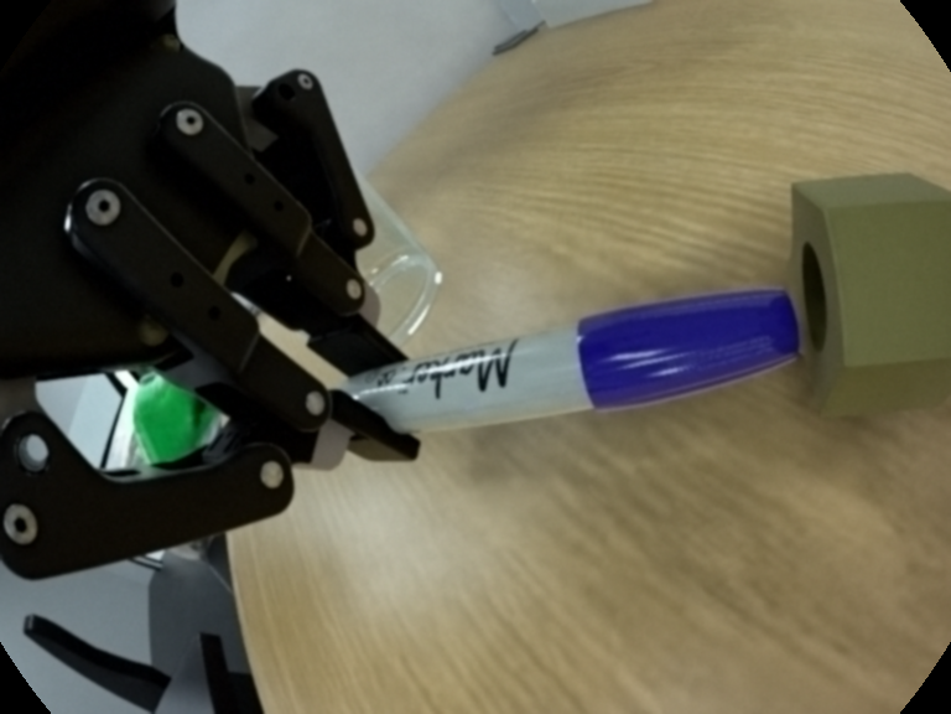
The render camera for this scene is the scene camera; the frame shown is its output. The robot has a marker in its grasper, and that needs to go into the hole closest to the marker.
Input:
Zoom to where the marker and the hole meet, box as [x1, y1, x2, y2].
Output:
[520, 170, 900, 550]
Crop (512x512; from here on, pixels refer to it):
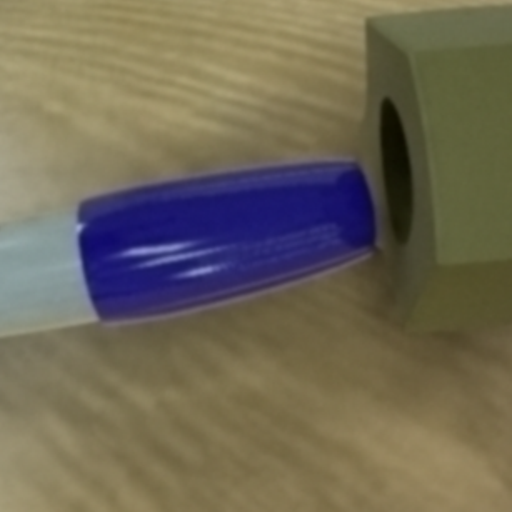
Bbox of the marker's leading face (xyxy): [343, 156, 377, 257]
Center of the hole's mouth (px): [395, 171]
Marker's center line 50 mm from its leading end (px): [64, 268]
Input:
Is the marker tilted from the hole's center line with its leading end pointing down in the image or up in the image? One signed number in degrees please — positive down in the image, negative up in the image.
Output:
-6
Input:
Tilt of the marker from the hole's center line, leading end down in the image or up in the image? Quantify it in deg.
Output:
Up, 6°
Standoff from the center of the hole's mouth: 5.2 mm
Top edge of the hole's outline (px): [383, 97]
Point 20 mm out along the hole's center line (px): [267, 184]
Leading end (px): [359, 207]
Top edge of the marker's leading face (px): [349, 156]
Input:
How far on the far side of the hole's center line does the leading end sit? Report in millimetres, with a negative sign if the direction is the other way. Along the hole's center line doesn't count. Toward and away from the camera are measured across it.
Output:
+7.2
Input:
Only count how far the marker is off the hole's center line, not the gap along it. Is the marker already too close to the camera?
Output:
No
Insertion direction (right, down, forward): [0.78, -0.07, -0.63]
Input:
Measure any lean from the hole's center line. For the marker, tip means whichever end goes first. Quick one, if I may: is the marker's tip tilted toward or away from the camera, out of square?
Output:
Away
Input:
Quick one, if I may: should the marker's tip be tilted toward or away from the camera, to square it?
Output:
Toward
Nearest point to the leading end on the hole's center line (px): [362, 174]
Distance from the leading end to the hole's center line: 8.6 mm
